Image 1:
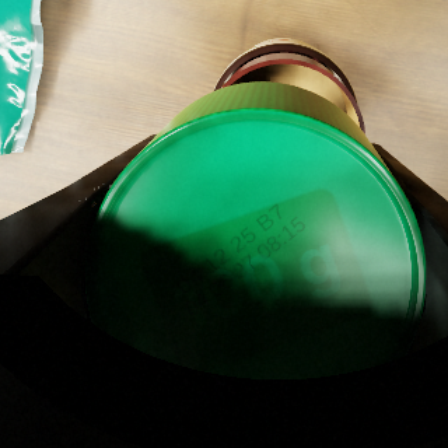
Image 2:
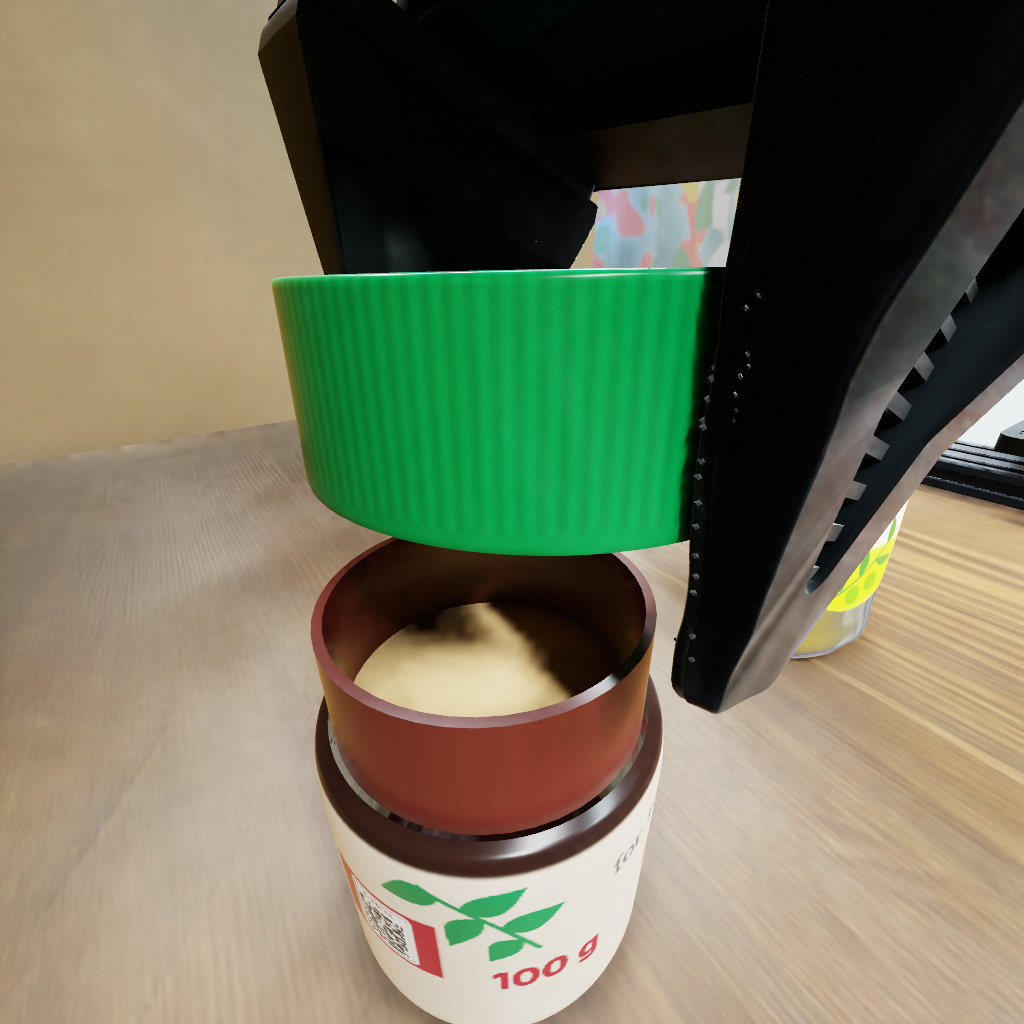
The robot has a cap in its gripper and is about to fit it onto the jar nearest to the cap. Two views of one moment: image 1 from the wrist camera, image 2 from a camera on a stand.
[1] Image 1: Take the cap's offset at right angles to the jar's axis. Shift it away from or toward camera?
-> Toward
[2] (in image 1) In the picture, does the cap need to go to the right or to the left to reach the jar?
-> It needs to go to the right.
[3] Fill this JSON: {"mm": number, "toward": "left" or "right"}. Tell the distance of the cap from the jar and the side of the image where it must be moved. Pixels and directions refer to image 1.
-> {"mm": 5.7, "toward": "right"}
